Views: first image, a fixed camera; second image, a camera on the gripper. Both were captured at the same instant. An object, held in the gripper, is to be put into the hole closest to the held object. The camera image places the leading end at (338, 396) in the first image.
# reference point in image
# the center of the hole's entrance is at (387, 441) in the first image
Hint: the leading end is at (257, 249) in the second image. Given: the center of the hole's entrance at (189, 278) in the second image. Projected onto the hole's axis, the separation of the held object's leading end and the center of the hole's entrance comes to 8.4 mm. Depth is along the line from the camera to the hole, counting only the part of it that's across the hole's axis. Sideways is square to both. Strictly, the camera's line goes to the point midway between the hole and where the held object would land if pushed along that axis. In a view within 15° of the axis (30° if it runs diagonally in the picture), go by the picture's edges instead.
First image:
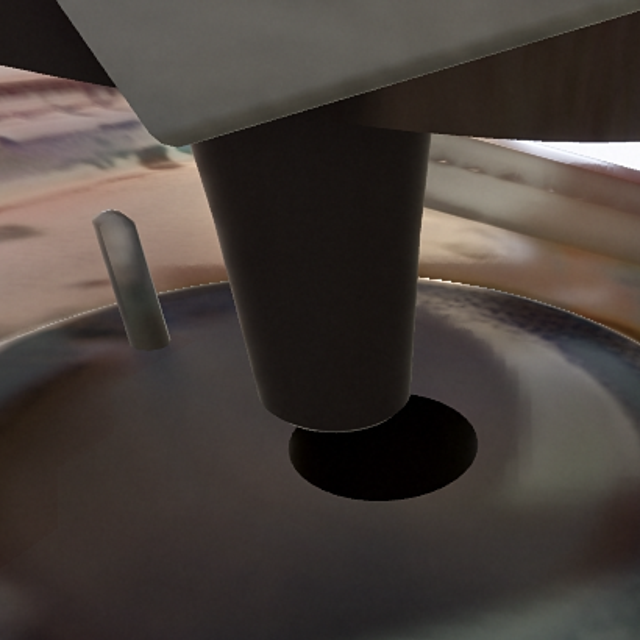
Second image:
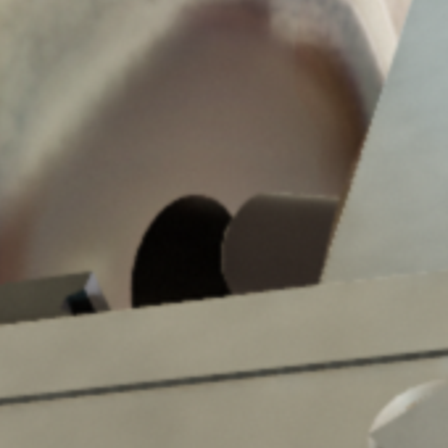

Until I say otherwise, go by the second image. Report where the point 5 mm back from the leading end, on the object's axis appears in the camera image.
(287, 255)
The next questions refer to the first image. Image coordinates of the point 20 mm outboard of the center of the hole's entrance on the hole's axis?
(380, 289)
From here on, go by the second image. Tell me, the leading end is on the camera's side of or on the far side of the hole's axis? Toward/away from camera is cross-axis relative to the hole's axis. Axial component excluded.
Far side
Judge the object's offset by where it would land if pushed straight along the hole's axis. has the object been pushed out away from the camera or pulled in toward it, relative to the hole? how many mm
pushed out away from the camera, 2.1 mm
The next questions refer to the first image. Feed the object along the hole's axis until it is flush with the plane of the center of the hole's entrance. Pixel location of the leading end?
(344, 455)
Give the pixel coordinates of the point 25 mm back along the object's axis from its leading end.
(318, 152)
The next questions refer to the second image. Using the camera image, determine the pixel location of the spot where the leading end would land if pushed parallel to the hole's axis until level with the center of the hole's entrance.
(206, 241)
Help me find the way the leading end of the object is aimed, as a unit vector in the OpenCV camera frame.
[-0.79, -0.12, 0.60]
